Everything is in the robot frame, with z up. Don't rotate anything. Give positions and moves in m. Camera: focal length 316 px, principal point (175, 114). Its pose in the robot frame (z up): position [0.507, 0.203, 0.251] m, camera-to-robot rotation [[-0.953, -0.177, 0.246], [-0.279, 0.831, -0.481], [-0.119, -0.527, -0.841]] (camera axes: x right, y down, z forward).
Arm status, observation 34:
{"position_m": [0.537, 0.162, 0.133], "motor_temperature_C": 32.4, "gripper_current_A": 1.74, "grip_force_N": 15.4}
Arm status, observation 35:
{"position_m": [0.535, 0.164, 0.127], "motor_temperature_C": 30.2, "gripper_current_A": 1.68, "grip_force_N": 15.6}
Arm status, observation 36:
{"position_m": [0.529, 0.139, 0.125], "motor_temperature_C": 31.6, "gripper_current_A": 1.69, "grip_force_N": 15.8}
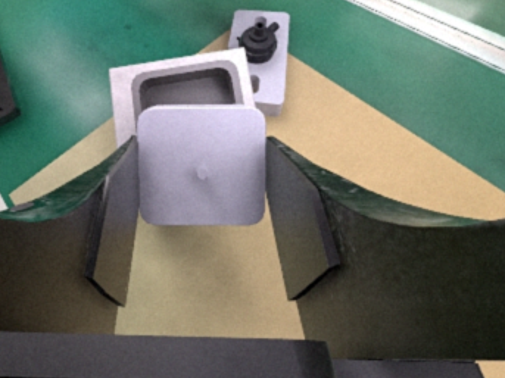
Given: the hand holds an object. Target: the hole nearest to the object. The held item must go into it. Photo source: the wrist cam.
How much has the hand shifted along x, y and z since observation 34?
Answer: [-0.008, -0.023, -0.008]

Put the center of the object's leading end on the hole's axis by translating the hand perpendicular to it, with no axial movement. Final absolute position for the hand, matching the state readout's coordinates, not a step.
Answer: [0.540, 0.118, 0.135]
